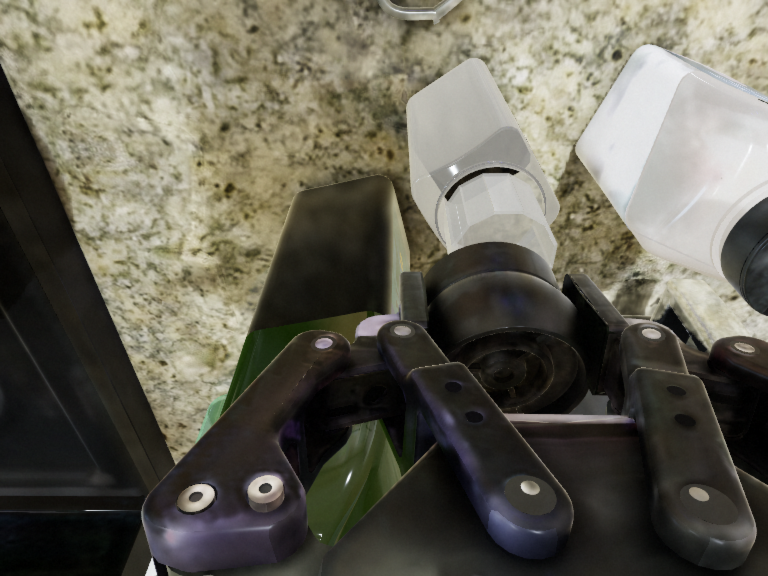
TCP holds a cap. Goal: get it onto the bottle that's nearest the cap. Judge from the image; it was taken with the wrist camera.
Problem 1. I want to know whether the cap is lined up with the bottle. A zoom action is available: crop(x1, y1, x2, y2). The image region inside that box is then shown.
crop(300, 150, 580, 430)
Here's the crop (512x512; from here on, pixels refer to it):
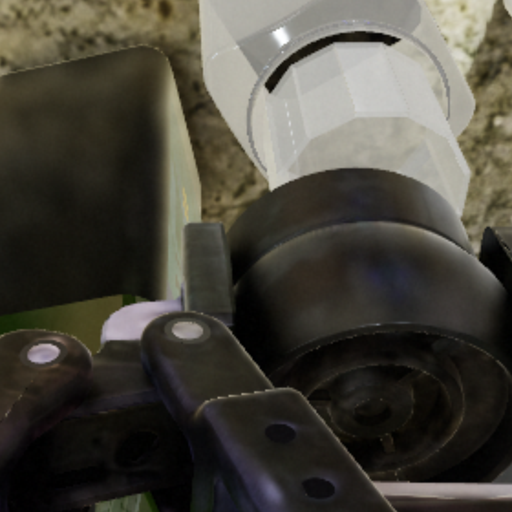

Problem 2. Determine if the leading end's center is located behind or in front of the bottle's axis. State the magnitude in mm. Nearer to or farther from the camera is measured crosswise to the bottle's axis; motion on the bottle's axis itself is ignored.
5 mm in front

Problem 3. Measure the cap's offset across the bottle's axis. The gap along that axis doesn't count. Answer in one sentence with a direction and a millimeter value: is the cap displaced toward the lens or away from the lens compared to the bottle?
It is displaced 5 mm toward the lens.

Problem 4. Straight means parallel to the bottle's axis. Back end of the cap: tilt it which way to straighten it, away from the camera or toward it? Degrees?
Toward the camera, 2°

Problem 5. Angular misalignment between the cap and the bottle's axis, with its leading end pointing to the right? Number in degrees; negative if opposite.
0
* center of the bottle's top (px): [370, 195]
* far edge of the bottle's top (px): [388, 268]
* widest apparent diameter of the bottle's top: 196 px
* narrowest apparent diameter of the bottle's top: 156 px
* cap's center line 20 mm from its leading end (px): [357, 347]
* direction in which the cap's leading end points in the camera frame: [0.00, -0.63, 0.78]
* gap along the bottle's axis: 29 mm
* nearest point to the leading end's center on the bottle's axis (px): [396, 280]
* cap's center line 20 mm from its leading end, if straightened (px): [356, 344]
